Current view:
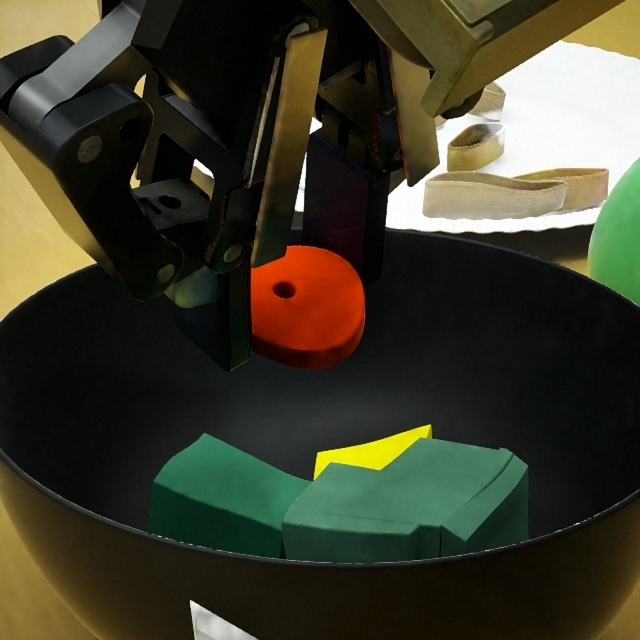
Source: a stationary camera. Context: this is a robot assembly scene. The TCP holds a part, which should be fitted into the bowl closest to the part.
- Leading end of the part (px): (294, 318)
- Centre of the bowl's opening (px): (332, 368)
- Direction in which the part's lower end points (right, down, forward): [0.01, 0.69, 0.72]
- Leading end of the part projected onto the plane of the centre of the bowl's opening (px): (293, 346)
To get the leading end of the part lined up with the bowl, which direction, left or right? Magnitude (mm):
9.3 mm right
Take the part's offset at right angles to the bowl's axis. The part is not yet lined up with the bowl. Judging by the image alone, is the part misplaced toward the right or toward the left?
Toward the left
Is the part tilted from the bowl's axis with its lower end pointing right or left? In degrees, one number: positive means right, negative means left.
+1.2
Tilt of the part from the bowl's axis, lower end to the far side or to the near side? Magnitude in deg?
20.4° to the far side
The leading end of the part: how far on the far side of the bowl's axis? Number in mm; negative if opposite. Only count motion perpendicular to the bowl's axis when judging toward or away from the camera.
+11.0
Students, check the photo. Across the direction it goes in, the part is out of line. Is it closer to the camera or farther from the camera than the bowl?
Farther
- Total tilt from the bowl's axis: 20.4°
